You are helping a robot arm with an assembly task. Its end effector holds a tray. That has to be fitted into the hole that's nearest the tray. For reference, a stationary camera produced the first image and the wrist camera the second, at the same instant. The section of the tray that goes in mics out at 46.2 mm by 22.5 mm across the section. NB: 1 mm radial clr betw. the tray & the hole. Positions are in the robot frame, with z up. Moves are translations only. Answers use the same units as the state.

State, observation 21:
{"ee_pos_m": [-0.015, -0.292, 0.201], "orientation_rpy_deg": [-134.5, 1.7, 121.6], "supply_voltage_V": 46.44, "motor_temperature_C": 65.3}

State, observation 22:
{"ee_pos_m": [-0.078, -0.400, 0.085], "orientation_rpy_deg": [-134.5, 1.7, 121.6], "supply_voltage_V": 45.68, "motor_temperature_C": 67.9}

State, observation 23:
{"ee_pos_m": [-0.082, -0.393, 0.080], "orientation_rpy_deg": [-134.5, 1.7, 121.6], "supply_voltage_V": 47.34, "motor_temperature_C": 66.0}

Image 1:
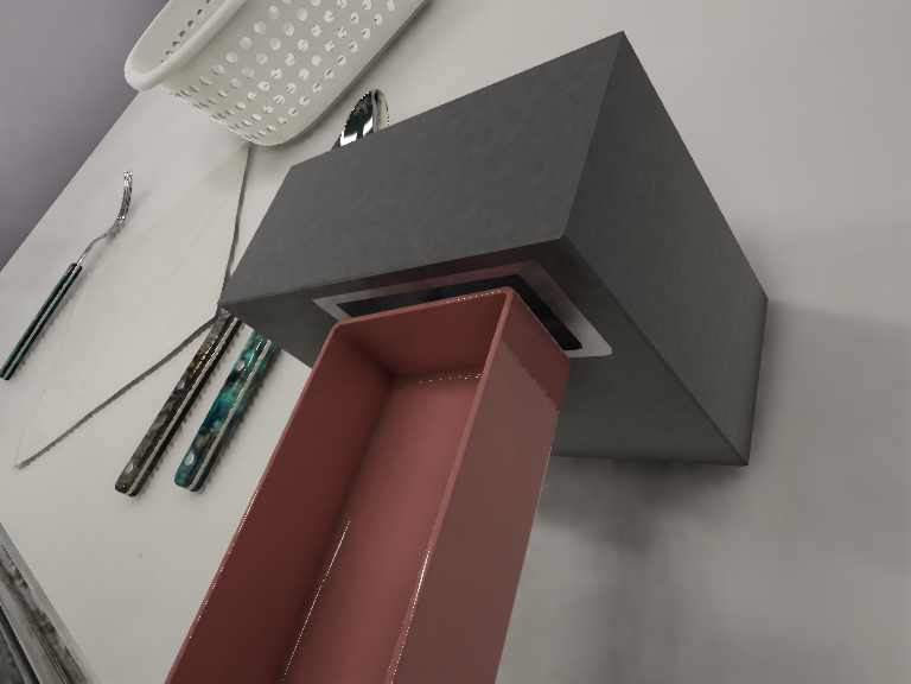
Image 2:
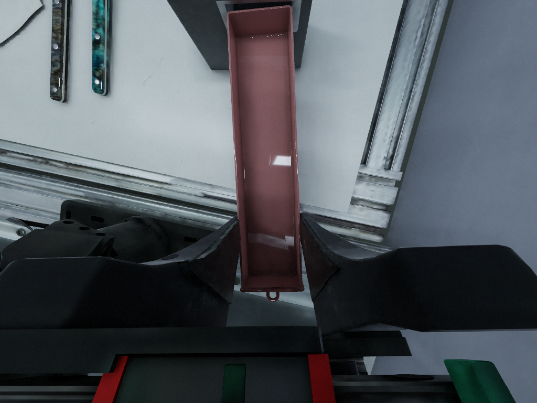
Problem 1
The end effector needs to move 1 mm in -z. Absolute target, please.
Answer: [-0.082, -0.393, 0.079]
